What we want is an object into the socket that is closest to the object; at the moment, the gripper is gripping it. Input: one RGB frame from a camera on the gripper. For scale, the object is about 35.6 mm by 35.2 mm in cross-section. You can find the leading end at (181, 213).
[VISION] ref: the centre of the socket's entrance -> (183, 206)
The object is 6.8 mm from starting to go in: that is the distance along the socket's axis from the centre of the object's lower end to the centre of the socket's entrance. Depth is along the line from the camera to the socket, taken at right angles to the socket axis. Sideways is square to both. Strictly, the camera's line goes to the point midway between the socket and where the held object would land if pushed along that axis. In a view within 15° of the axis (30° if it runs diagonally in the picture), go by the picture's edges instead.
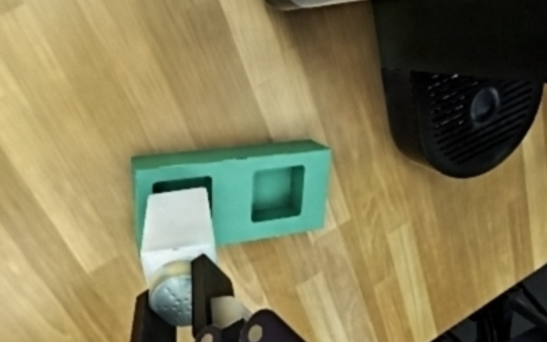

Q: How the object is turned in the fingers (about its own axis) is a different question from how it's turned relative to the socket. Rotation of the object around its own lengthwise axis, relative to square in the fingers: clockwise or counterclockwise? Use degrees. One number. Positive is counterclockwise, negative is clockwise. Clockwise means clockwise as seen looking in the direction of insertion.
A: -31
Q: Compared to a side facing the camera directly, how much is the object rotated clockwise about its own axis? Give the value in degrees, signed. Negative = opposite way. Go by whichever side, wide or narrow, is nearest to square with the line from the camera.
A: -8
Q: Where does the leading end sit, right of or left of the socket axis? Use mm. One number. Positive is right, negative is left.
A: -3.1
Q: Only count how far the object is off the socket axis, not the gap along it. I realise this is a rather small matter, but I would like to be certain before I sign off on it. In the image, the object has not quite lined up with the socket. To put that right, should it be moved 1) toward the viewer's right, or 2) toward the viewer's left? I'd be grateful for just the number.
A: 1
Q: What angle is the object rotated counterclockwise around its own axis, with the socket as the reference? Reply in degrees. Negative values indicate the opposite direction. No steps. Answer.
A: 9
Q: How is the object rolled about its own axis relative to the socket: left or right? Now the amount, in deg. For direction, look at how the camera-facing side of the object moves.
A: left, 9°
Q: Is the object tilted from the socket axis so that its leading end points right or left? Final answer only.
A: right
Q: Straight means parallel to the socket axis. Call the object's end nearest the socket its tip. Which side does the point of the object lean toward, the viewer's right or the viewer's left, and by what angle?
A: The viewer's right, 16°
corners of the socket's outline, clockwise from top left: (152, 182), (212, 175), (211, 229), (154, 238)
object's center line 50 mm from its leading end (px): (182, 276)
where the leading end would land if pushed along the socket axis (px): (178, 208)
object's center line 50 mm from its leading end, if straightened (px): (207, 262)
